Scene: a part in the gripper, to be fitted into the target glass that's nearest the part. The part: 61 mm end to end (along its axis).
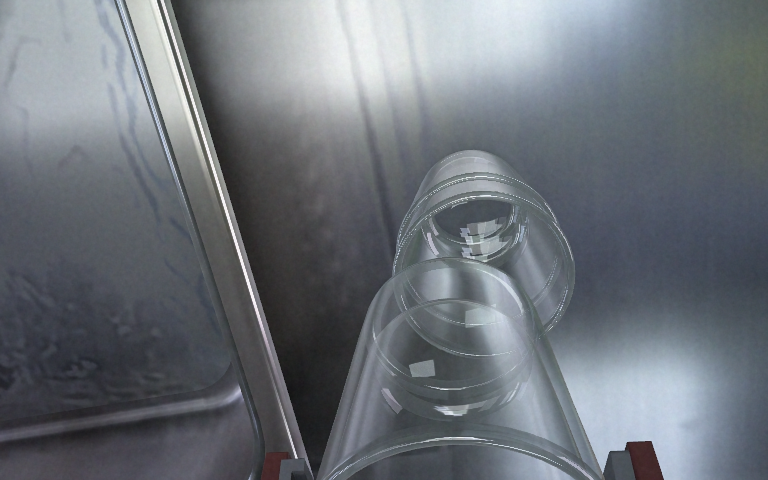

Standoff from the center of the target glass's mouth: 36.4 mm

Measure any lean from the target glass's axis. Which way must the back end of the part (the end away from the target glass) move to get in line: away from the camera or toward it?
Toward it

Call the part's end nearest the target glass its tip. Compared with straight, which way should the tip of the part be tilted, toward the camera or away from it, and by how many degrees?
Away from the camera, 10°
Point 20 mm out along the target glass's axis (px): (487, 311)

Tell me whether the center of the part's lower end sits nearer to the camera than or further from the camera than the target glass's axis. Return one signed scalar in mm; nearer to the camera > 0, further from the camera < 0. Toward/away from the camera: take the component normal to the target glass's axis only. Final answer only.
4.9

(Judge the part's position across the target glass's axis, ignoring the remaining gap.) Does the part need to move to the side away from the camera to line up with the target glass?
Yes
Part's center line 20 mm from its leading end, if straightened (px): (452, 370)
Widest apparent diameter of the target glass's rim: 169 px
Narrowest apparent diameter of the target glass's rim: 153 px
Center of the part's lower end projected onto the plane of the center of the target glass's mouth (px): (448, 267)
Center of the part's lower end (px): (450, 326)
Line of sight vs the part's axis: 38°
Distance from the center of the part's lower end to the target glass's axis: 10.6 mm
